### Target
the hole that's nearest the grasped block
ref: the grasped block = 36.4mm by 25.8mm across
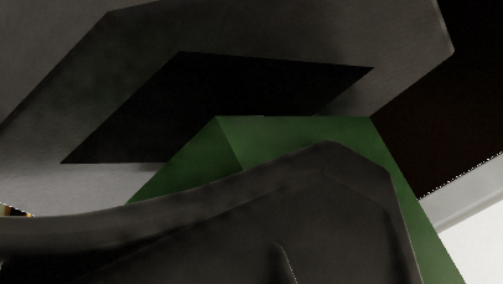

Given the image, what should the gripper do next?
Tilt the grasped block's rear end 5° left, pivoting on its leading end. Move the grasped block 13 mm toward the camera. Then push it straight in.

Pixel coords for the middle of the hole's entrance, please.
(222, 114)

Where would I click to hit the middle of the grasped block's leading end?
(245, 164)

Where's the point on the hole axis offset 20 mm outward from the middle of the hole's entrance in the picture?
(271, 237)

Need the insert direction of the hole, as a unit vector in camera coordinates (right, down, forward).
[-0.35, -0.86, 0.38]

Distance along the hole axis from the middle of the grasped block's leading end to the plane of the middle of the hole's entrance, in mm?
4 mm

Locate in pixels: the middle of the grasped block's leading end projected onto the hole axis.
(231, 137)
